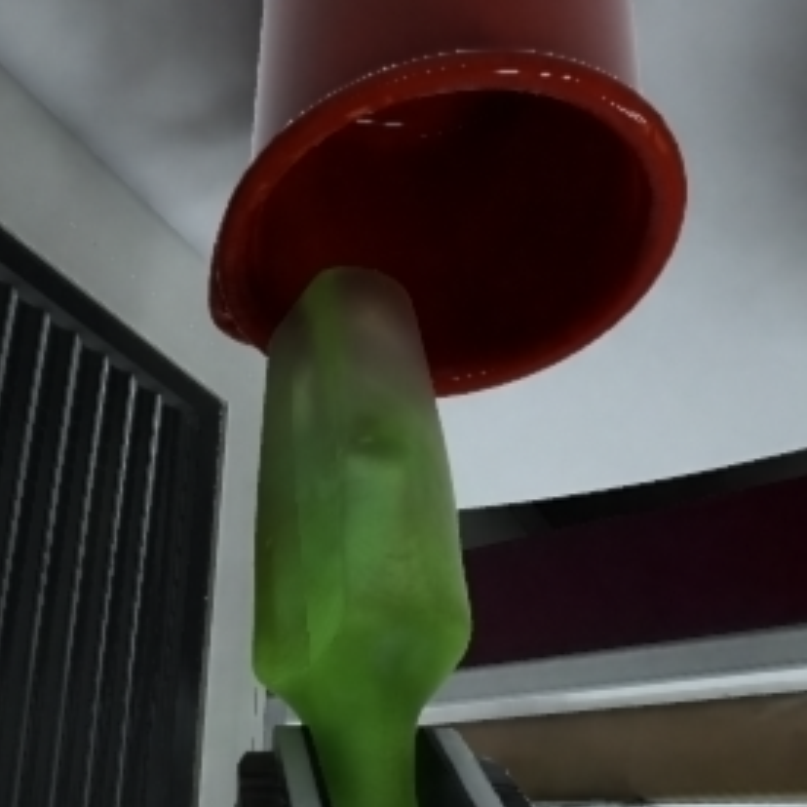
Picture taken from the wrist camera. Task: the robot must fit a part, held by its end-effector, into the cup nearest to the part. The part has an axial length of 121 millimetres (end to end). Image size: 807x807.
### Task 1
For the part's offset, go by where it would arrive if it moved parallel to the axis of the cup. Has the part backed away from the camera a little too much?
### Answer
Yes
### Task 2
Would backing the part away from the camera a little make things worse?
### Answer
Yes
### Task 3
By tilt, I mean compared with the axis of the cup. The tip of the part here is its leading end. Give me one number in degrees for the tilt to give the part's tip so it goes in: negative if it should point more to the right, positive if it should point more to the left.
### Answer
-4°
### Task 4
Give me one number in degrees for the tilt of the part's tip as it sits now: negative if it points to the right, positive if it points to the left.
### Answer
+4°
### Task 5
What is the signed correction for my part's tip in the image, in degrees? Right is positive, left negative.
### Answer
4°
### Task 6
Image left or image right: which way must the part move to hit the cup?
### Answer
Image right
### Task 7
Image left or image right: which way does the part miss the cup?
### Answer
Image left
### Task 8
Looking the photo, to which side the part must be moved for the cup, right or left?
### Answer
Right
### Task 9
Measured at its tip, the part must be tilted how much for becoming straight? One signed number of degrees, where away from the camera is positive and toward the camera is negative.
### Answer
-3°
